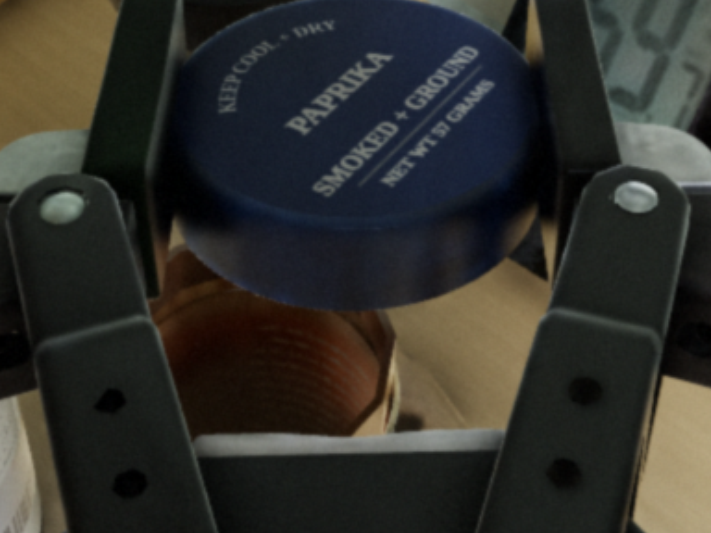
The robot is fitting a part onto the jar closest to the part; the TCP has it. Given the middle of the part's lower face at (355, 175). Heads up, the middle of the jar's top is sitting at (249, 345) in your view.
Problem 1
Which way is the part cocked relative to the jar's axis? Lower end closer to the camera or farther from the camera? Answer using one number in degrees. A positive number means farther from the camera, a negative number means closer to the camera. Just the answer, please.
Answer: -10
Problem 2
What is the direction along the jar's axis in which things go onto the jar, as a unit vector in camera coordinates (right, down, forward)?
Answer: [-0.05, 0.76, 0.65]
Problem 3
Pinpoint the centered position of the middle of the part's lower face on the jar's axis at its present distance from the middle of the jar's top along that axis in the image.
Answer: (241, 188)
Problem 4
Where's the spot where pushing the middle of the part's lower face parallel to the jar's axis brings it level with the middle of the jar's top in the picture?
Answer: (351, 332)
